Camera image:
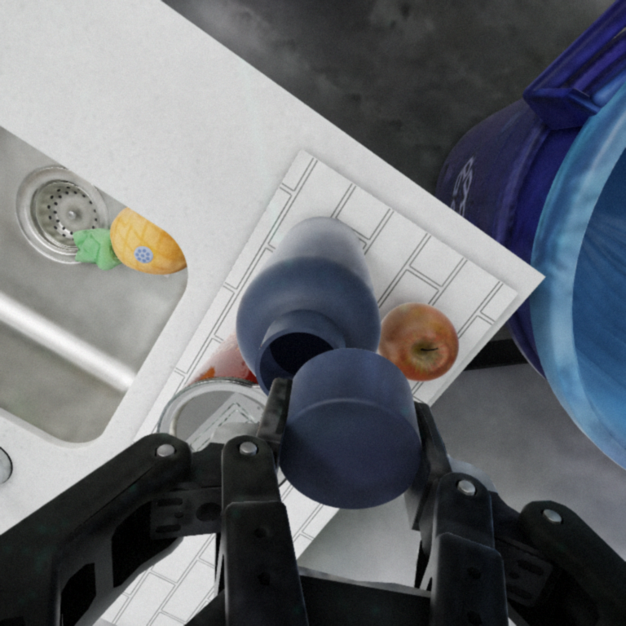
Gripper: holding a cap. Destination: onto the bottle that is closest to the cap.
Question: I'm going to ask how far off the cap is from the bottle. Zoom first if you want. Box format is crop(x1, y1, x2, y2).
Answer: crop(220, 210, 560, 550)
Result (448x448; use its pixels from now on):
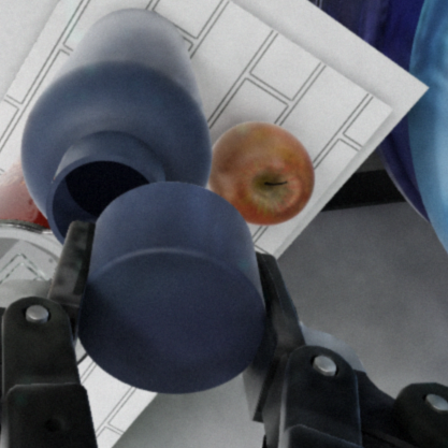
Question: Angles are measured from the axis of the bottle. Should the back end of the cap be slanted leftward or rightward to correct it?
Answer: It should be slanted rightward.
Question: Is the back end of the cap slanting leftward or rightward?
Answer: It slants leftward.
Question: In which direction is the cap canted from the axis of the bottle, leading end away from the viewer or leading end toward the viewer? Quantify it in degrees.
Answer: 7° toward
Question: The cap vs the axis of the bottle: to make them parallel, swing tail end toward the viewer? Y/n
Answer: Yes
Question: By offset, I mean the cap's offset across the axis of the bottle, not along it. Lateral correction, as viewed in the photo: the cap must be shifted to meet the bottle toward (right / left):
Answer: Left
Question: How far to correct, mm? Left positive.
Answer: 19.1 mm
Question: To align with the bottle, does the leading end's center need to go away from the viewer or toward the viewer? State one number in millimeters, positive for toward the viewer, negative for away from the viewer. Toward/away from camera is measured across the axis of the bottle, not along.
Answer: -1.5
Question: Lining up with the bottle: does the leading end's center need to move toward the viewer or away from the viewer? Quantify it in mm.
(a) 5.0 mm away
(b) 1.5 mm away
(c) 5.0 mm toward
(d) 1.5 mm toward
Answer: b
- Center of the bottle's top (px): (105, 210)
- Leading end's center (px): (171, 249)
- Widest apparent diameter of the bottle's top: 121 px
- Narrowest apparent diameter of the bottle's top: 109 px
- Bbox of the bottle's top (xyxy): [46, 154, 166, 263]
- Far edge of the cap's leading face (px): (164, 311)
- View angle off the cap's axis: 37°
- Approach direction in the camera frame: [0.06, -0.32, 0.94]
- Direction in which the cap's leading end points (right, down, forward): [0.09, -0.43, 0.90]
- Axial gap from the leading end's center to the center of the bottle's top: 22.7 mm
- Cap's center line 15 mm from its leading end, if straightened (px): (172, 282)
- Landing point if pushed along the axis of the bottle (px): (169, 211)
